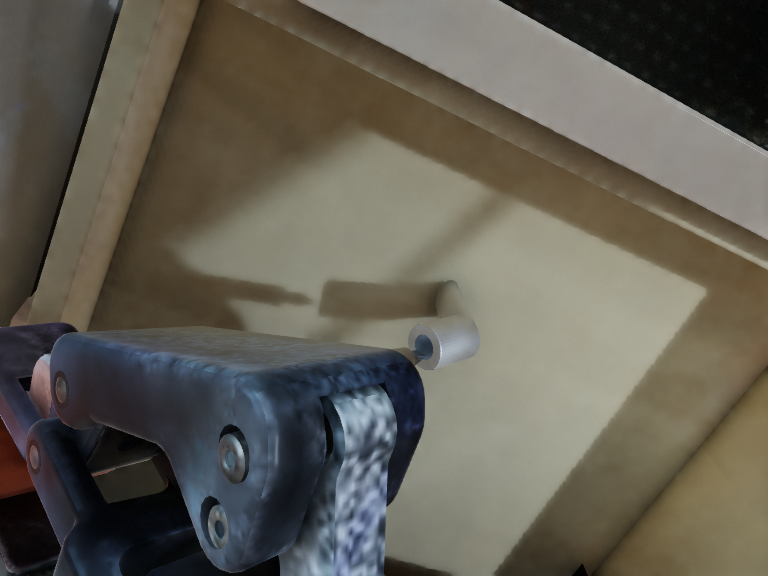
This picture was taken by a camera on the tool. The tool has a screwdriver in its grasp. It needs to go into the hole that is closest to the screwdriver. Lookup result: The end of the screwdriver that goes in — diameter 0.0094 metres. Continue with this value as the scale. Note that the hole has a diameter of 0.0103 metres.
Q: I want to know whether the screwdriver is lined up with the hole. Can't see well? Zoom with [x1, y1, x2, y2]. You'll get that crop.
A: [370, 300, 470, 400]
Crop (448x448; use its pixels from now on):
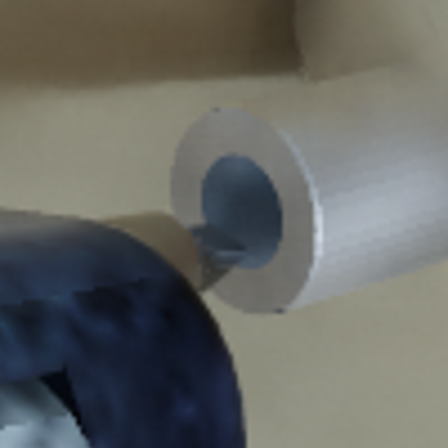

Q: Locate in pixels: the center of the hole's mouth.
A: (241,211)

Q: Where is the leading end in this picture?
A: (244,252)

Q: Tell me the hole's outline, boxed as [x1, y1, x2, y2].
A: [201, 154, 282, 269]

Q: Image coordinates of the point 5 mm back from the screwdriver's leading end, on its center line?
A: (207,258)

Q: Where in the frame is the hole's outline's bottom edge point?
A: (257,268)

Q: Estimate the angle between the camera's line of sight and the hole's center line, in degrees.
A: 48 degrees

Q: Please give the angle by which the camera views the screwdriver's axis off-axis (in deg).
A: 40 degrees

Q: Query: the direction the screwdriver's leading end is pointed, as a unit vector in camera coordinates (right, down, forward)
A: [0.67, -0.03, 0.74]

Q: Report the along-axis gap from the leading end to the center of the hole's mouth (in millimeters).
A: 2 mm

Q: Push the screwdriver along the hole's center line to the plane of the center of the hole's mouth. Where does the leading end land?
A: (261,247)

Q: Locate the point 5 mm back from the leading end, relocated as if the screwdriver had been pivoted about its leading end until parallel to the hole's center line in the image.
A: (201,264)

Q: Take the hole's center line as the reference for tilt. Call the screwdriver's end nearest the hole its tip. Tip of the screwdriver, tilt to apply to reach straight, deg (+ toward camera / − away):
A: 9°

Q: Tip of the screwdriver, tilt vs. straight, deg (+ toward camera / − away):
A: -9°
